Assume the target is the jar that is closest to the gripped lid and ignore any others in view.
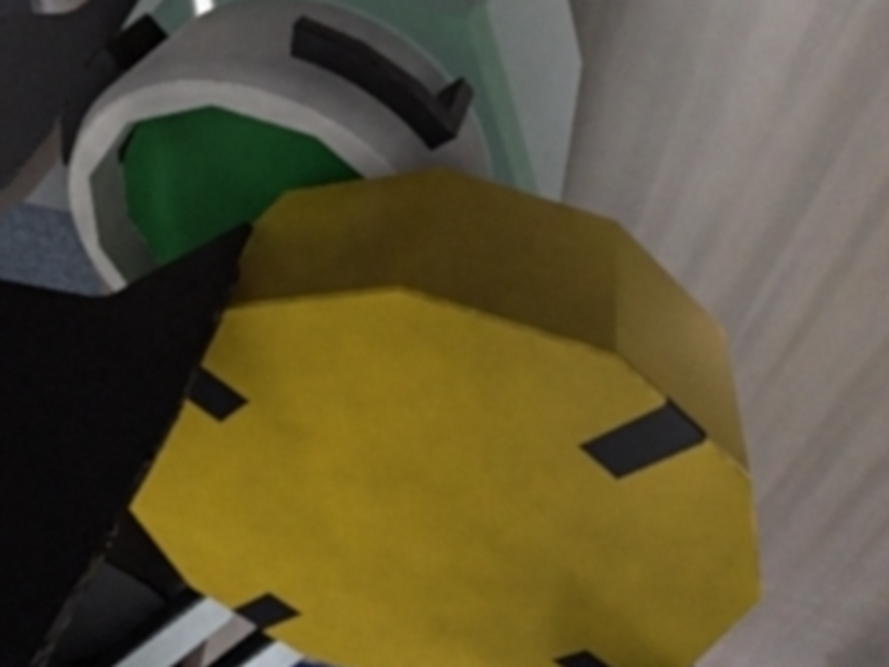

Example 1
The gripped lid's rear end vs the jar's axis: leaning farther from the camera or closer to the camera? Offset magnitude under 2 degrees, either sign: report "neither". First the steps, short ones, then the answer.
Leading end at (450, 403)
10 mm back along its center line: (433, 475)
If it were straight, that would be at (431, 478)
The difference has a component of 4.0 px closer to the camera
At about 5.39 px/mm, that's 4.0 / 5.39 = 0.7 mm
Its rear end leans asin(0.7 / 10) = 4° that way, so its leading end points farther from the camera
So: closer
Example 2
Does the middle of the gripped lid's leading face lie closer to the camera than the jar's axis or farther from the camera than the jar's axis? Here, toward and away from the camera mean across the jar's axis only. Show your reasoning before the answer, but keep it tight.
Leading end at (450, 403), jar at (256, 263)
Gap along the axis ≈ 2.4 mm
Pushed straight on, it lands at (454, 387)
Its miss has a component of 40.0 px farther from the camera
Scale that way ≈ 5.72 px/mm
Offset = 40.0 / 5.72 = 7.0 mm
So: farther
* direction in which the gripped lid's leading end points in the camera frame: [0.19, -0.56, 0.81]
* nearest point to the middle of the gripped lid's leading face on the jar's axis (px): (247, 277)
